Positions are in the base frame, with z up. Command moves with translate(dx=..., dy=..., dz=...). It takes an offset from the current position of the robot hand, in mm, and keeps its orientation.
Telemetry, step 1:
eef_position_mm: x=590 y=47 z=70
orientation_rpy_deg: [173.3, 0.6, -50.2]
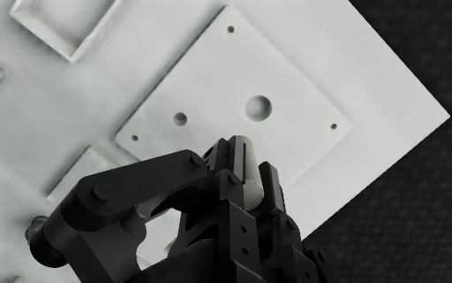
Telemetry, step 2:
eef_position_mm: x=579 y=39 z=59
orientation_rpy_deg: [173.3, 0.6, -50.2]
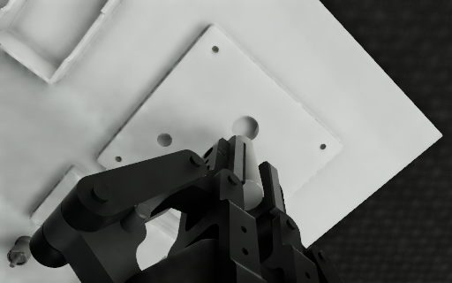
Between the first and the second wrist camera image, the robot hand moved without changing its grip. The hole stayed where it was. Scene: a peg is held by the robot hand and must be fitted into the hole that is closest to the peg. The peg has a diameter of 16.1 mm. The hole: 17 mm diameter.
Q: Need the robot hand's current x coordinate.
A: 579 mm
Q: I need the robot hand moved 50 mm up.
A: translate(dx=0, dy=0, dz=50)
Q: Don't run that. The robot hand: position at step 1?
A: x=590 y=47 z=70
